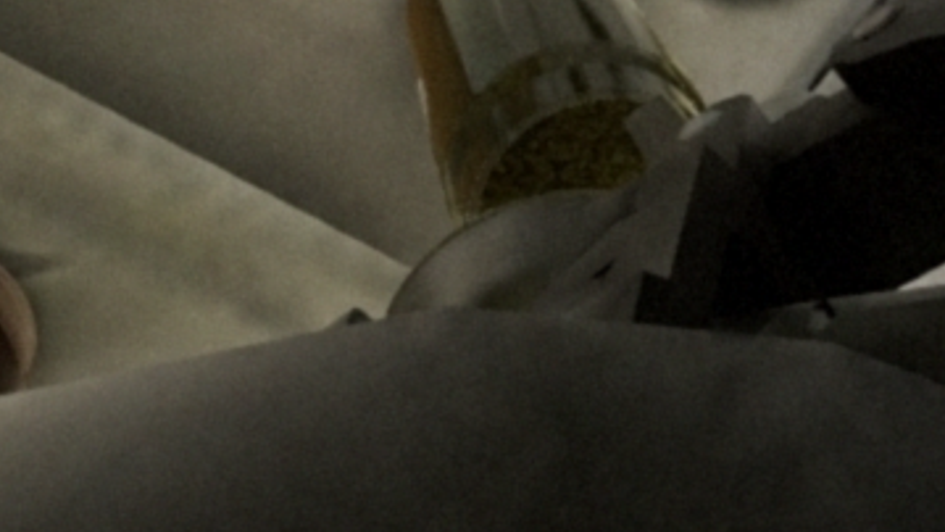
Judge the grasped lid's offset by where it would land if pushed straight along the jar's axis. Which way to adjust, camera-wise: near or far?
Far.

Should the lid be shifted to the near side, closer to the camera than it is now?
No

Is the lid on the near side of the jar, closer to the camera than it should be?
Yes

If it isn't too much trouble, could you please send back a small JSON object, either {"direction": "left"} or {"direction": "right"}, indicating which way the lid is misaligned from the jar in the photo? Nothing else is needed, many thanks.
{"direction": "left"}
